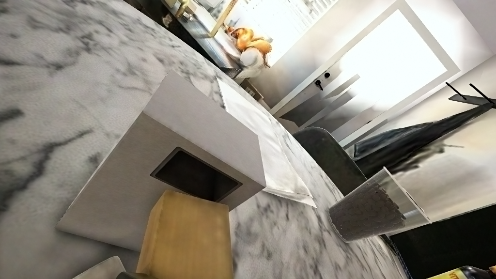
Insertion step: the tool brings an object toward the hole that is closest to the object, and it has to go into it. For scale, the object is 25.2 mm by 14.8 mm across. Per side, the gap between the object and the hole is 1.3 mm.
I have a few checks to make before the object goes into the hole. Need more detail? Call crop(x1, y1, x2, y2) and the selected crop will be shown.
crop(100, 100, 270, 270)
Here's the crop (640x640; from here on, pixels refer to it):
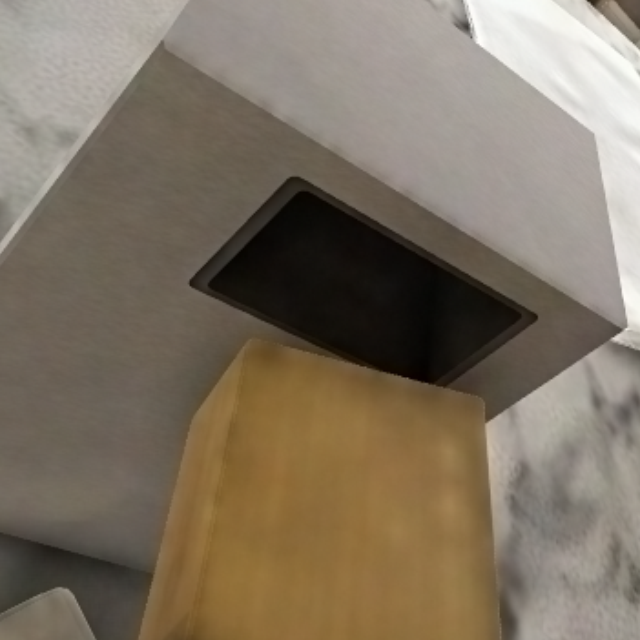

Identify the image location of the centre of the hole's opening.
(371, 301)

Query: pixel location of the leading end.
(343, 405)

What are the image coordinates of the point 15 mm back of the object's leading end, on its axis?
(330, 559)

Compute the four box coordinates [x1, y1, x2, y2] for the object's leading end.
[191, 333, 486, 462]

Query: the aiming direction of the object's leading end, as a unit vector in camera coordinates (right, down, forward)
[-0.14, -0.64, 0.75]

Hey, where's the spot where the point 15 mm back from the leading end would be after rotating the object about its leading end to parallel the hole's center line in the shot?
(316, 557)

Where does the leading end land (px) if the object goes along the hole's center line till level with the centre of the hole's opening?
(353, 347)

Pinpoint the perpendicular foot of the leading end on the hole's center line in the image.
(361, 359)

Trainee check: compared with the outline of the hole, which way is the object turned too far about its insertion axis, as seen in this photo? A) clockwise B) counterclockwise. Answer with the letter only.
B

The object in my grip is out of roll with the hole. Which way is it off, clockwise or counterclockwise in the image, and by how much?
Counterclockwise, by 9°.

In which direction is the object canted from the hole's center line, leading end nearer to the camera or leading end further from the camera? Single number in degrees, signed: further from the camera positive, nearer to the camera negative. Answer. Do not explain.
-1

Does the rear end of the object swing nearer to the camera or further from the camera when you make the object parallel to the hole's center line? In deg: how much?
Nearer, 1 degree

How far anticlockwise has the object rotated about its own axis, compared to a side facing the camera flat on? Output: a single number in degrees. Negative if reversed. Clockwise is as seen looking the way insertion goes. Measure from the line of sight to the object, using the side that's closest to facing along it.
-23

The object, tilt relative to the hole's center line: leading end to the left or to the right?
Left

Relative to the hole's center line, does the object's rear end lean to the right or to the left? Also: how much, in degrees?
Right, 5 degrees

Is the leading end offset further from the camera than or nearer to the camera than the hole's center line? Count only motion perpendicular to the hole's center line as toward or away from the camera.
Further

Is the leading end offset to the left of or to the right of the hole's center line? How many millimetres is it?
Left, 1 mm

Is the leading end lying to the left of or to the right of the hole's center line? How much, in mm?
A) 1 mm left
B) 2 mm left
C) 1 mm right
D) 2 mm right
A
